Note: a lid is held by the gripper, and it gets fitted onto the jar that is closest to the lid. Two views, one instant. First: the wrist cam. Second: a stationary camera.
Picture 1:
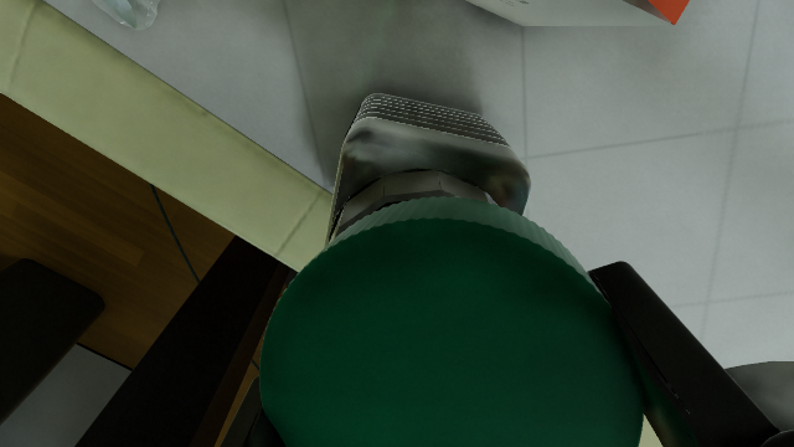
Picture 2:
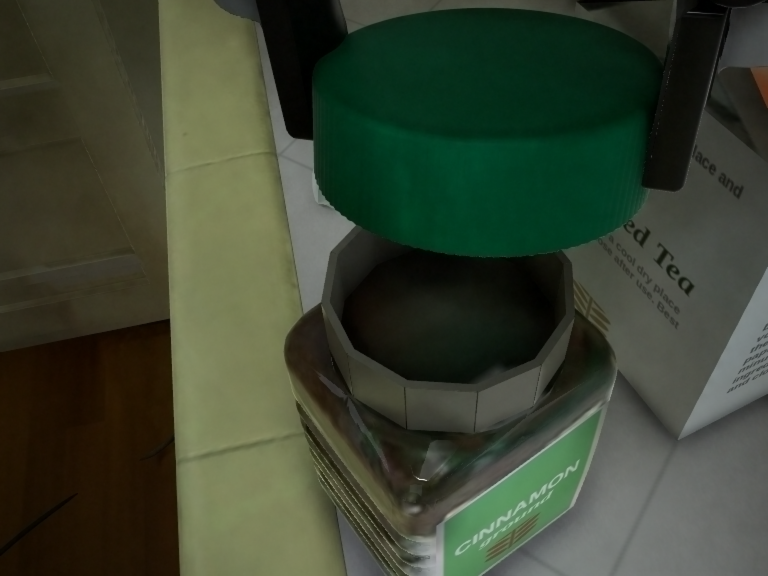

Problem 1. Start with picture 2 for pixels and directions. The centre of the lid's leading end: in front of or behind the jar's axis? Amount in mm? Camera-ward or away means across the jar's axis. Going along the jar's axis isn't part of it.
behind, 4 mm
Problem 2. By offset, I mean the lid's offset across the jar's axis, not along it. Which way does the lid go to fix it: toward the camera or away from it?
Toward the camera, 4 mm.
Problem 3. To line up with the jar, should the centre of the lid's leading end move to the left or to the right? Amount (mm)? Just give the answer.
left, 6 mm
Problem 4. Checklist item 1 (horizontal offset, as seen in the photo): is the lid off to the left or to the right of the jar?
Right
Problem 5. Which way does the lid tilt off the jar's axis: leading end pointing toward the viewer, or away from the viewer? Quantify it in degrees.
toward, 15°
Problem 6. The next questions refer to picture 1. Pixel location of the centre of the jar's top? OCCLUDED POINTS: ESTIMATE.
[422, 285]
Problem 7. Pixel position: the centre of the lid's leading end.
[443, 348]
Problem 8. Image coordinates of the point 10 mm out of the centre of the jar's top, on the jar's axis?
[424, 305]
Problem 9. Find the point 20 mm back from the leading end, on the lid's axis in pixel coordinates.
[438, 403]
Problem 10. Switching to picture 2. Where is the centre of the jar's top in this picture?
[447, 283]
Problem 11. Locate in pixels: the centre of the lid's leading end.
[479, 164]
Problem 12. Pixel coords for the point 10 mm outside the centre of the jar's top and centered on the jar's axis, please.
[448, 255]
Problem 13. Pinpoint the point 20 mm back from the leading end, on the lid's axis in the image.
[485, 69]
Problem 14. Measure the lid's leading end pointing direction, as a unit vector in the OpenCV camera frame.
[0.01, 0.80, 0.60]
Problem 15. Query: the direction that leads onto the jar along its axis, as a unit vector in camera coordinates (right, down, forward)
[0.05, 0.61, 0.79]
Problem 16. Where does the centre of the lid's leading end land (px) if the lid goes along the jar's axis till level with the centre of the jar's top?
[472, 272]
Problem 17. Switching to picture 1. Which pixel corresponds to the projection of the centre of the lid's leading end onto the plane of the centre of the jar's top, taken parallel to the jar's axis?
[431, 267]
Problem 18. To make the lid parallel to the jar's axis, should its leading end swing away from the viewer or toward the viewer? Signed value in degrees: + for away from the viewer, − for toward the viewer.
-14
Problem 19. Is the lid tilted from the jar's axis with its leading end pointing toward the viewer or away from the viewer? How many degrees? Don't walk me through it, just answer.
away, 14°
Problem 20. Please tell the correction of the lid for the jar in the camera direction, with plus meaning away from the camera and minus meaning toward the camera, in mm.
+6 mm
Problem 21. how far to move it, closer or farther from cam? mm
farther, 6 mm
